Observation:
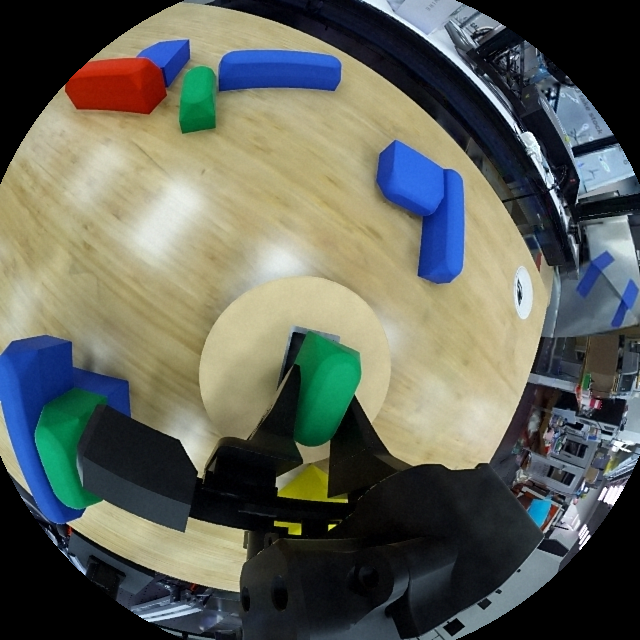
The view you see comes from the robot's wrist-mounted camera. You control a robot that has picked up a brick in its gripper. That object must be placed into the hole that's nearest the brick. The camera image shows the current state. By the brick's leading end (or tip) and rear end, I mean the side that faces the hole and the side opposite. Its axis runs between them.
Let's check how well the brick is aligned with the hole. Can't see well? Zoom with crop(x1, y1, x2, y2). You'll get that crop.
crop(220, 280, 410, 470)
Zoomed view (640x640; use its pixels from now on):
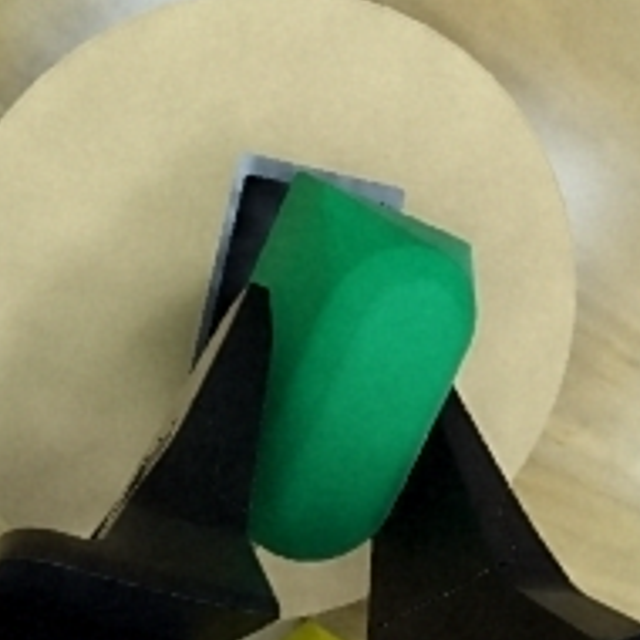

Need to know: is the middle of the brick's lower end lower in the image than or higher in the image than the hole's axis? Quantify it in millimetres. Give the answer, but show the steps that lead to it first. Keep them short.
Leading end at (304, 343), hole at (286, 340)
Gap along the axis ≈ 8.3 mm
Pushed straight in, it lands at (293, 331)
Its miss has a component of 8.4 px toward the top of the picture
Scale that way ≈ 4.47 px/mm
Offset = 8.4 / 4.47 = 1.9 mm
Answer: Higher, 1.9 mm

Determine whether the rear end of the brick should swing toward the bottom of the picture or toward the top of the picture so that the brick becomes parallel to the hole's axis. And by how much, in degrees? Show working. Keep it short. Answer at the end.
Leading end at (304, 343)
30 mm back along its center line: (350, 401)
If it were straight, that would be at (355, 395)
The difference has a component of 5.2 px toward the bottom of the picture
At about 5.43 px/mm, that's 5.2 / 5.43 = 1.0 mm
Its rear end leans asin(1.0 / 30) = 2° that way, so its leading end points toward the top of the picture
Answer: Up, 2 deg

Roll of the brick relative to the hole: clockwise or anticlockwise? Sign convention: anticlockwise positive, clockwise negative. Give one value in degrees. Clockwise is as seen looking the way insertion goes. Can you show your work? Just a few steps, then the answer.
Across its leading end, its midline runs from (244, 476) to (368, 198)
Matched to the hole, that would run from (268, 481) to (343, 190)
So it's rolled about 10° clockwise
Answer: -10

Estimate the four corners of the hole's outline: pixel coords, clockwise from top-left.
(245, 172), (394, 205), (323, 484), (179, 470)

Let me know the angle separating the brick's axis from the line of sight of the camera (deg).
25 deg

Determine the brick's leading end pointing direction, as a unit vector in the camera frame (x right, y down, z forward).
[-0.29, -0.09, 0.95]

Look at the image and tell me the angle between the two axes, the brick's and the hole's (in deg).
2 deg
